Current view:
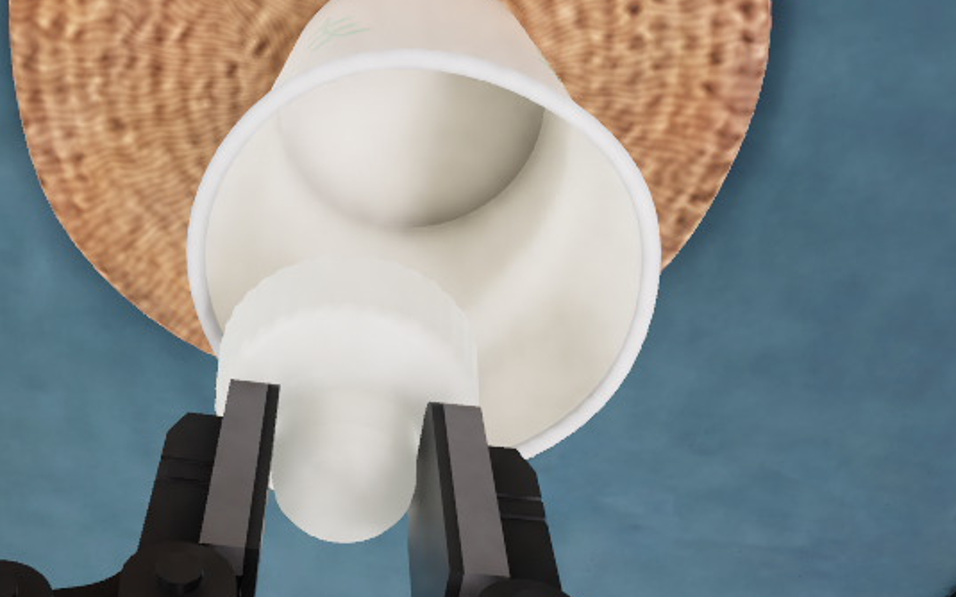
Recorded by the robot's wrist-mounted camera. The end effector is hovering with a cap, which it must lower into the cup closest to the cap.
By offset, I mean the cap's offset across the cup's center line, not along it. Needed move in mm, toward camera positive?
7.8 mm
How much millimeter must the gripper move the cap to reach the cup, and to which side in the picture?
10.8 mm to the right
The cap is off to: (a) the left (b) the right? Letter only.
a
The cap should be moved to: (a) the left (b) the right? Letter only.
b
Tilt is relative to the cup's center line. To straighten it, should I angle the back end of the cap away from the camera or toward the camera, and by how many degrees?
Toward the camera, 7 degrees
